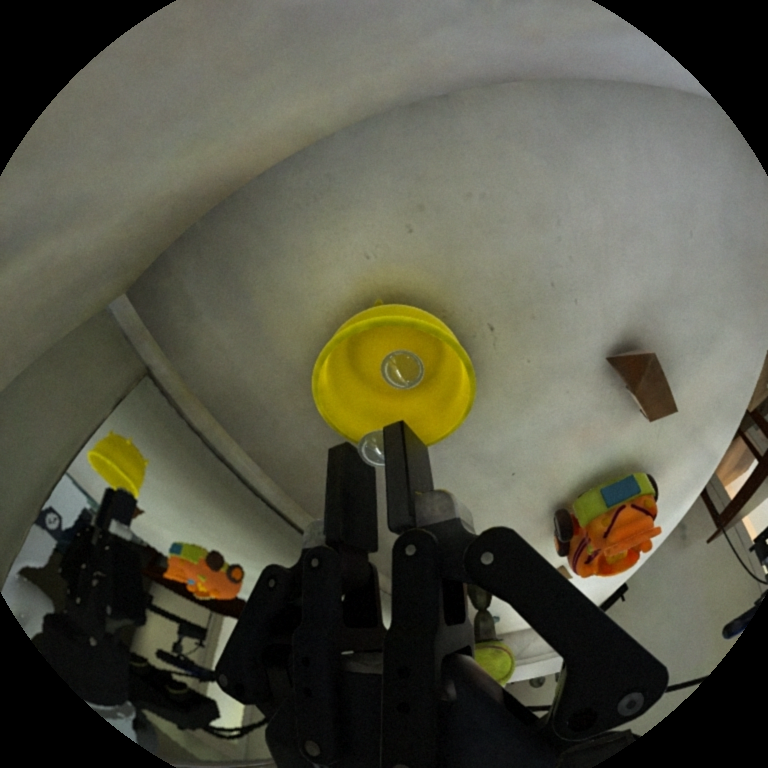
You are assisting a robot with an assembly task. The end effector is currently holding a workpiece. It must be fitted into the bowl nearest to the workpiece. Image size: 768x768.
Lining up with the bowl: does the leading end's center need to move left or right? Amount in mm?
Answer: 2.6 mm right
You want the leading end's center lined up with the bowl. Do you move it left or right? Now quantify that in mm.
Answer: 2.6 mm right
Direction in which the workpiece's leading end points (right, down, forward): [-0.02, -0.67, 0.74]
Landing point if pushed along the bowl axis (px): (384, 435)
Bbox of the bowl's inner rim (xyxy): [318, 327, 469, 448]
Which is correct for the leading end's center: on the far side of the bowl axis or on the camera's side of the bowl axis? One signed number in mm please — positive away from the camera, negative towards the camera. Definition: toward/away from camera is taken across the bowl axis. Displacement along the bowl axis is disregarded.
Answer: 19.6
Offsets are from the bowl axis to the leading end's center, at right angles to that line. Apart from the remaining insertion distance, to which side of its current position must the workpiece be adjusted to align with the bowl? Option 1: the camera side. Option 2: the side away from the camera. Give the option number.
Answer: 1
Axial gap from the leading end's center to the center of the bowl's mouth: 3.4 mm
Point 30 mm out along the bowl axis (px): (390, 463)
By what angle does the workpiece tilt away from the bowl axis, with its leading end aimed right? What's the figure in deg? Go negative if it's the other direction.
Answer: -4
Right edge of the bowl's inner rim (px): (469, 401)
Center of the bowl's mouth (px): (393, 397)
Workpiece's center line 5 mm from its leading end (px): (384, 452)
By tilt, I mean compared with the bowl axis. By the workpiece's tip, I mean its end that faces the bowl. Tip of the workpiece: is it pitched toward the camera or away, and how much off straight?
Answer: Toward, 7°
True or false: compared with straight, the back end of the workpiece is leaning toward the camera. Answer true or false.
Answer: false
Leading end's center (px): (383, 442)
